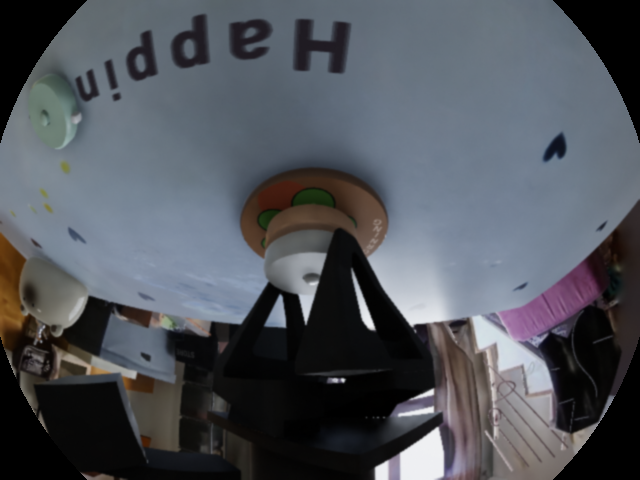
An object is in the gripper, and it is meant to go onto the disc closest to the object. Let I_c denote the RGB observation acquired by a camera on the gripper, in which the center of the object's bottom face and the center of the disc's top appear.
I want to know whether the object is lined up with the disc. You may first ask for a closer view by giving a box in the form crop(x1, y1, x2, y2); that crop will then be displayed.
crop(210, 170, 400, 360)
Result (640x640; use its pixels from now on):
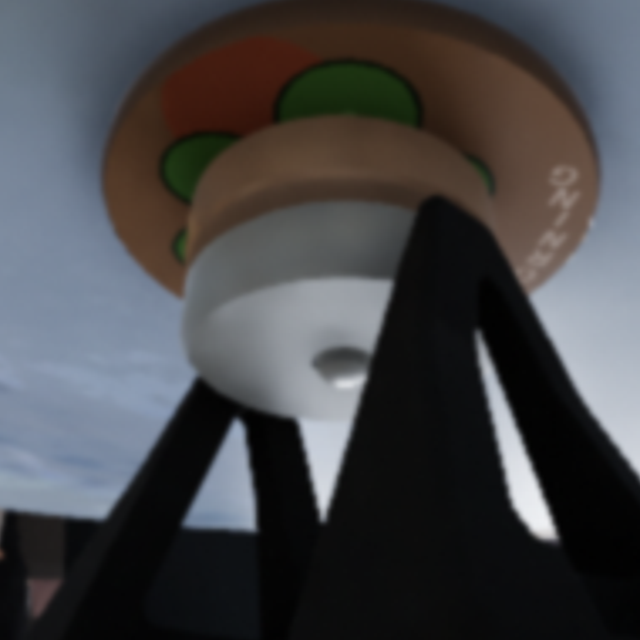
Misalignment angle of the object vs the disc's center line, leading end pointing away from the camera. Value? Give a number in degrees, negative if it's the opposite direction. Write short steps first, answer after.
If it were straight, the object would be seen about 57° from end-on
It's seen about 57° from end-on
Its tail end leans 57 - 57 = 0°
Answer: 0
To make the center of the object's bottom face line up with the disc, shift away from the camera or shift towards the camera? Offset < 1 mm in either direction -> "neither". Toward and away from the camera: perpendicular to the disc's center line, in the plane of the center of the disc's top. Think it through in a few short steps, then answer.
Leading end at (343, 289), disc at (341, 278)
Gap along the axis ≈ 0.7 mm
Pushed straight on, it lands at (343, 285)
Its miss has a component of 7.5 px away from the camera
Scale that way ≈ 3.07 px/mm
Offset = 7.5 / 3.07 = 2.4 mm
Answer: Towards
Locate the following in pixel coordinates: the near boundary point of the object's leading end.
(344, 194)
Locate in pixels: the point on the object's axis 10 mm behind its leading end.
(343, 337)
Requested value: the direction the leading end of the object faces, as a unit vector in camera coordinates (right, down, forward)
[-0.03, -0.80, 0.59]
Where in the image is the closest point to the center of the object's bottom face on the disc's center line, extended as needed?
(341, 281)
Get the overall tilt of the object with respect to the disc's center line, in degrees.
1
